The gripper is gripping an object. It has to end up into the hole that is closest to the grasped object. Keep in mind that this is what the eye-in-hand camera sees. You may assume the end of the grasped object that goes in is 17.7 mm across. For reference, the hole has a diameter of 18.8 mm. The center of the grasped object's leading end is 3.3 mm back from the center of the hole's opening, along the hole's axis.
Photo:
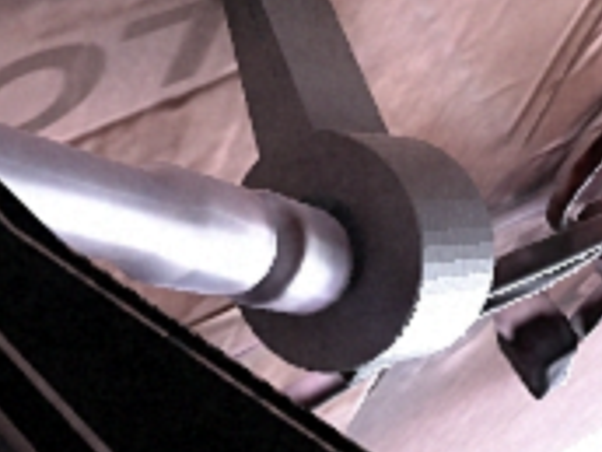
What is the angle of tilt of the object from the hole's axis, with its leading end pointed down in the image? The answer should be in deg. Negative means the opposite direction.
6
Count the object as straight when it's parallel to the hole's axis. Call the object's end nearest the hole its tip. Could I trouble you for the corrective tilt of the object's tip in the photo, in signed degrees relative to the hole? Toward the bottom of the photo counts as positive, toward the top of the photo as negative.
-6°
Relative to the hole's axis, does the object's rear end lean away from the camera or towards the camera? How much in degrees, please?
towards, 13 degrees
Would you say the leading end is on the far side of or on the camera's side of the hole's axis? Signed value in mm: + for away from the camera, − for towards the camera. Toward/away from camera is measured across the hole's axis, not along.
1
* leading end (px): (305, 260)
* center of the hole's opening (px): (319, 249)
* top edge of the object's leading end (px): (303, 207)
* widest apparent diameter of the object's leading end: 106 px
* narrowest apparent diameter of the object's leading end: 95 px
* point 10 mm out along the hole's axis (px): (290, 250)
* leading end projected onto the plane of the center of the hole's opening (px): (315, 259)
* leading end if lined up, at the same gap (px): (310, 249)
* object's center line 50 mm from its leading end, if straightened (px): (135, 272)
